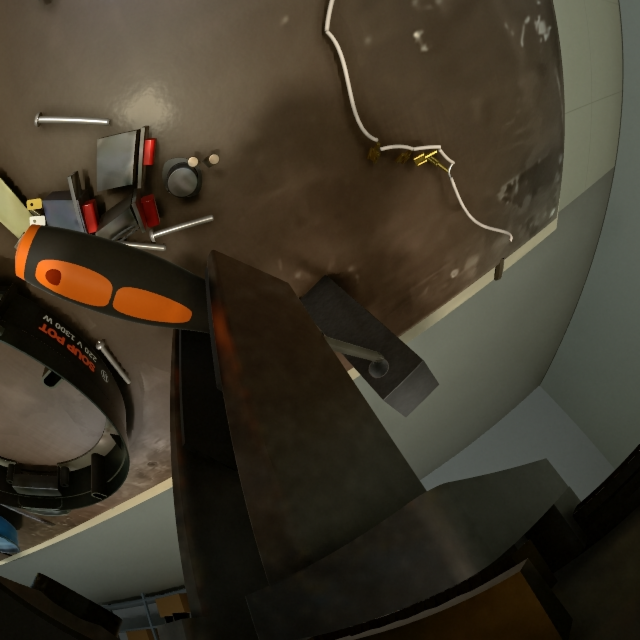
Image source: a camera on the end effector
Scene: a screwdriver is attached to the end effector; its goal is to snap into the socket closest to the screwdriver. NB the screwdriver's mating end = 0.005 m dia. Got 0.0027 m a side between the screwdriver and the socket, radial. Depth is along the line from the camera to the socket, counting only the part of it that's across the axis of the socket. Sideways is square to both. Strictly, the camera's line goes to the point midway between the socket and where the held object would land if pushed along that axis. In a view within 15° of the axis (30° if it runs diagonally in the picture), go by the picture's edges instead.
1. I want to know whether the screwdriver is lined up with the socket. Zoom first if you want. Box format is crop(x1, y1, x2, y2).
crop(340, 300, 440, 400)
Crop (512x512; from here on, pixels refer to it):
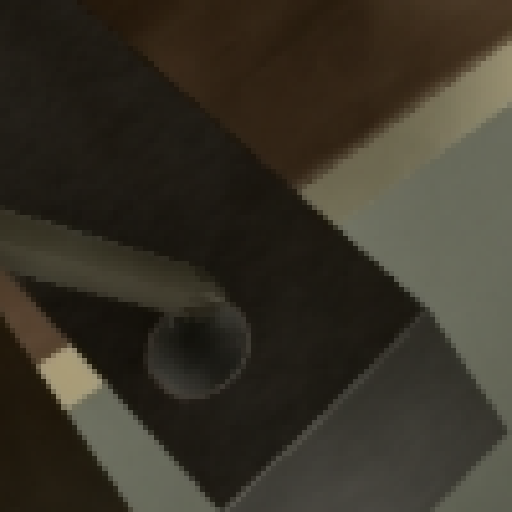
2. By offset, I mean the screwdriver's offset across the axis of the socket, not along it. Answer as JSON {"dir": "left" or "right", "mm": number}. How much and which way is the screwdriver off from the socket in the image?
{"dir": "right", "mm": 5}
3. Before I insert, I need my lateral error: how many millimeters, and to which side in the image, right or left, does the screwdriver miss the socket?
5 mm, right
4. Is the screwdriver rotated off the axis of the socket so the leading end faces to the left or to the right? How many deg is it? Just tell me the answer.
18° right
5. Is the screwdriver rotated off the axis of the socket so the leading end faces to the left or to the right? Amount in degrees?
18° right
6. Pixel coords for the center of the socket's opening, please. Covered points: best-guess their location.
[197, 347]
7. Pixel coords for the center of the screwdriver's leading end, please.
[223, 300]
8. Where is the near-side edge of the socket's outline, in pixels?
[228, 379]
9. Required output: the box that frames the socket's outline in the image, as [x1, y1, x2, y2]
[150, 300, 245, 395]
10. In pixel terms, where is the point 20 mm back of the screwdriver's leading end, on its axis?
[96, 265]
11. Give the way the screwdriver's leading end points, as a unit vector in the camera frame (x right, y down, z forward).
[0.71, 0.25, 0.65]
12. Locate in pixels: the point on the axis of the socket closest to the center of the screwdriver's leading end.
[182, 332]
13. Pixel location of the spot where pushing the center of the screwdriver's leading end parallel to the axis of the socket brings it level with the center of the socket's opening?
[237, 316]
